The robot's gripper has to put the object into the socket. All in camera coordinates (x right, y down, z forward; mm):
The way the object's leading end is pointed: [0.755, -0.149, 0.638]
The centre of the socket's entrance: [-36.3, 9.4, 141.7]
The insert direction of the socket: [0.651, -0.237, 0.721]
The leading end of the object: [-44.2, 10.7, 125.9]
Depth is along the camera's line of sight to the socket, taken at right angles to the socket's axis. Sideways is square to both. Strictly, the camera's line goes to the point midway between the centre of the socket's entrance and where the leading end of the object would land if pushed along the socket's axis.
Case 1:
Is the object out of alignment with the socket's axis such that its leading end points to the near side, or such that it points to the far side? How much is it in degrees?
Near side, 6.4°
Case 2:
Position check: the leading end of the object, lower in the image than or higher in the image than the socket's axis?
Higher
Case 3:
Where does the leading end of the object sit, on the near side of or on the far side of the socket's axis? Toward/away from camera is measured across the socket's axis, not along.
Near side
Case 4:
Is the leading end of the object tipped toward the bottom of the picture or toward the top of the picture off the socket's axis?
Down
